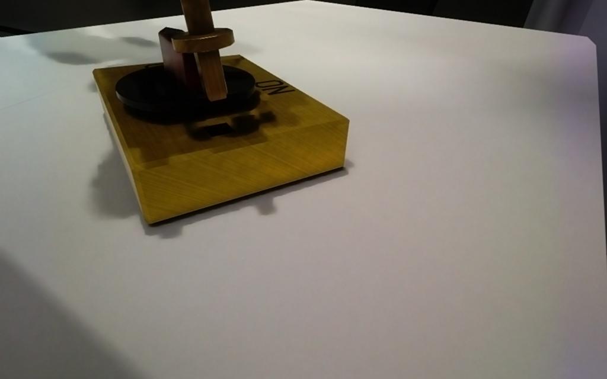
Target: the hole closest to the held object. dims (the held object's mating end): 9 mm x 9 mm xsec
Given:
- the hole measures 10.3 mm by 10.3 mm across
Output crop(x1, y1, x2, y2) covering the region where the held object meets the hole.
crop(150, 10, 300, 160)
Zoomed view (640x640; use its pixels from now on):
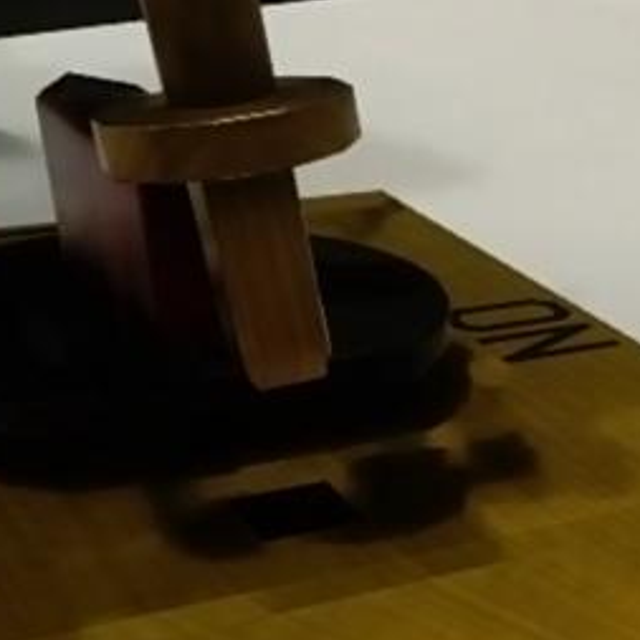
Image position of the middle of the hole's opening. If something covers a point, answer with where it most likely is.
(295, 510)
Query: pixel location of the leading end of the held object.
(284, 375)
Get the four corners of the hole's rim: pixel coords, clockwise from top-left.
(232, 501), (323, 483), (359, 519), (265, 539)
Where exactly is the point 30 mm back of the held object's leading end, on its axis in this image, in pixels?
(214, 64)
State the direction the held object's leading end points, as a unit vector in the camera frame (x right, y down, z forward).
[0.08, 0.83, 0.55]
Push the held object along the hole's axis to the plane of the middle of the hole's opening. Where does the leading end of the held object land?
(298, 510)
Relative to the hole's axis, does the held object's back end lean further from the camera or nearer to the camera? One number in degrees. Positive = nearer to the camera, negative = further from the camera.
-3
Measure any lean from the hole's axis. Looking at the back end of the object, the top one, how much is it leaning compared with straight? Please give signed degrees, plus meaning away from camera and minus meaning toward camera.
+3°
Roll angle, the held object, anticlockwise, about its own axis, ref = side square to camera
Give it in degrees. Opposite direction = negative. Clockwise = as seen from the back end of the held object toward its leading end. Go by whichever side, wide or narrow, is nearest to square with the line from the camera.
10
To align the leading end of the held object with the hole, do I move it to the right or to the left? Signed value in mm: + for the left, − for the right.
0.3
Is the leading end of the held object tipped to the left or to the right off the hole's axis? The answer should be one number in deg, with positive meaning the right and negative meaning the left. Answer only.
7
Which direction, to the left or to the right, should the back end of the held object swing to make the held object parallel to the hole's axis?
Right
